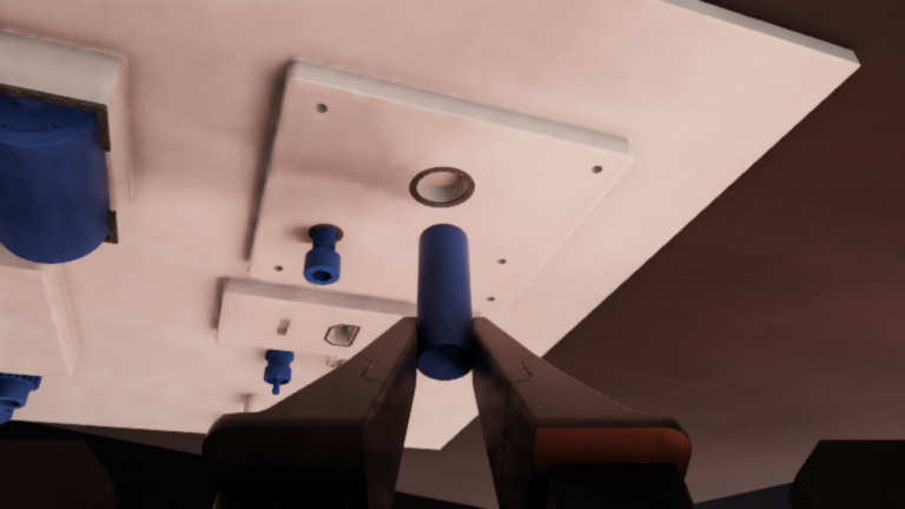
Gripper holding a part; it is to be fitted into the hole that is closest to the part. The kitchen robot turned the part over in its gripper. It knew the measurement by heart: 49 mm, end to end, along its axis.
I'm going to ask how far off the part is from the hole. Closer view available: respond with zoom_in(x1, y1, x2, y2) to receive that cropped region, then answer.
zoom_in(280, 120, 580, 420)
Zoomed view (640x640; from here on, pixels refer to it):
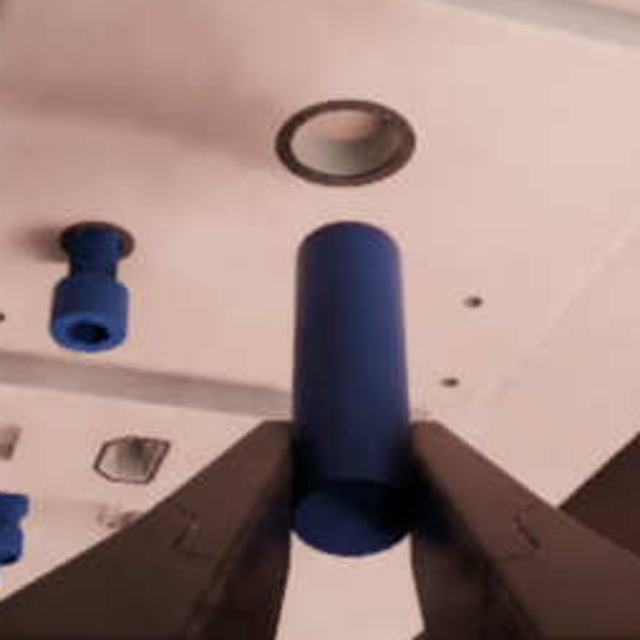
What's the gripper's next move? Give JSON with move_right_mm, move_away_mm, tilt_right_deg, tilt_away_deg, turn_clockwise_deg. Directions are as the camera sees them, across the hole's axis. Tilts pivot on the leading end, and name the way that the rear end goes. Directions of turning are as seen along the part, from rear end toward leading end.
{"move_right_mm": 0.2, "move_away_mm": -2.3, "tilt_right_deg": 1, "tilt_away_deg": 13, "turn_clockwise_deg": 0}
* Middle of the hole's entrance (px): (345, 145)
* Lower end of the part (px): (348, 258)
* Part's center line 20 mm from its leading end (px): (349, 354)
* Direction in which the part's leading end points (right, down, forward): [-0.01, -0.69, 0.72]
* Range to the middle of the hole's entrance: 22.7 cm
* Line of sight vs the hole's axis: 51°
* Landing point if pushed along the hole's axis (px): (344, 154)
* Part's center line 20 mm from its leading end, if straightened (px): (353, 374)
